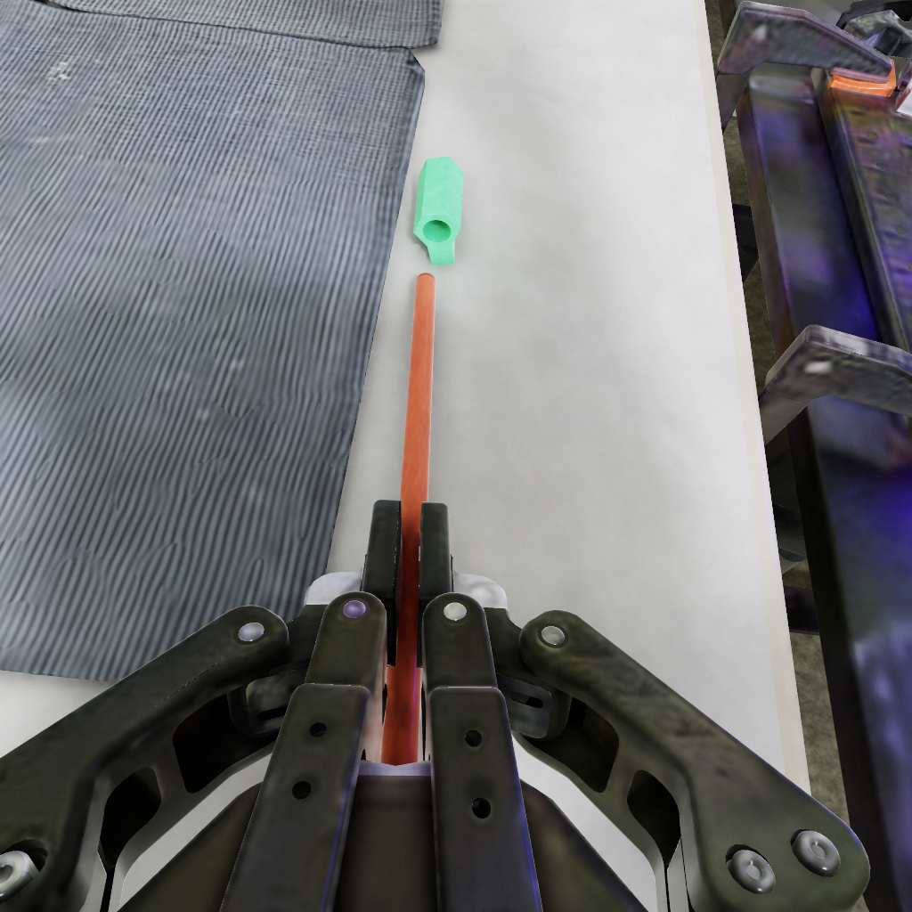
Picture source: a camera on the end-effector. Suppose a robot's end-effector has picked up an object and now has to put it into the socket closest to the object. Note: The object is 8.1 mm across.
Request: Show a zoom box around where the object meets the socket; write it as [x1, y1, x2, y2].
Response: [340, 180, 480, 320]
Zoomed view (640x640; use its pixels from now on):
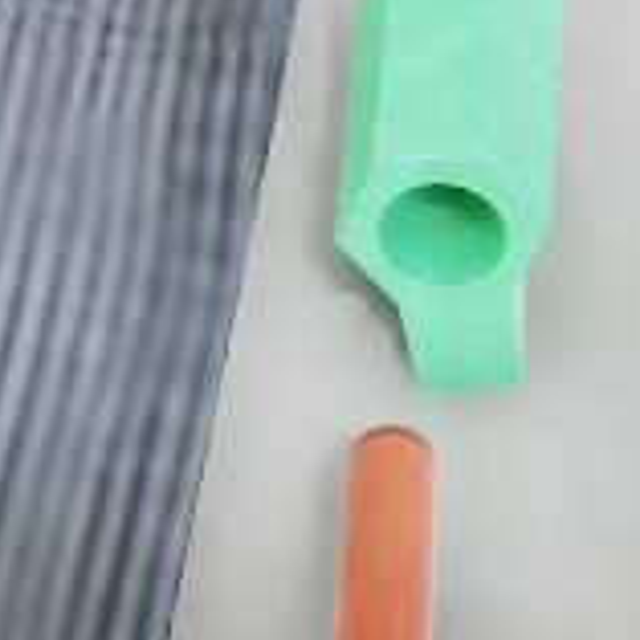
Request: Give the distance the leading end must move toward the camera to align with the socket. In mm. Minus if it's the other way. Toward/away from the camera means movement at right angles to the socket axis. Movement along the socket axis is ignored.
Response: 5
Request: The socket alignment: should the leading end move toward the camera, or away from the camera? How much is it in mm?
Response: toward, 5 mm
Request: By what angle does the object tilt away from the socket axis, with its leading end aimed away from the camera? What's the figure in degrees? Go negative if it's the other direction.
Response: 14
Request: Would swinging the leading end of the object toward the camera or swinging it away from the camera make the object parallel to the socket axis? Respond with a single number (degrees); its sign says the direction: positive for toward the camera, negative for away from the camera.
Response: 14
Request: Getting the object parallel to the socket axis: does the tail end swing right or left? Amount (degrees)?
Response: left, 1 deg
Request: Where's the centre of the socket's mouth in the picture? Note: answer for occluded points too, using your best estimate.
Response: (442, 235)
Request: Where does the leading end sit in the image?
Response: (392, 462)
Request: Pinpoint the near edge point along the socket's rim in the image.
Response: (446, 184)
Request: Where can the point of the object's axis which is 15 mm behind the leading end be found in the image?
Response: (387, 562)
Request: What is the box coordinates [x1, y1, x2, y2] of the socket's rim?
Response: [377, 183, 507, 285]
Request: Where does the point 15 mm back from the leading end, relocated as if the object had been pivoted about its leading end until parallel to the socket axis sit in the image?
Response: (381, 594)
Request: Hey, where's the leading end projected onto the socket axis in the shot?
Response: (428, 421)
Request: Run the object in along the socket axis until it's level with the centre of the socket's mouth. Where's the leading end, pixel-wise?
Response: (407, 278)
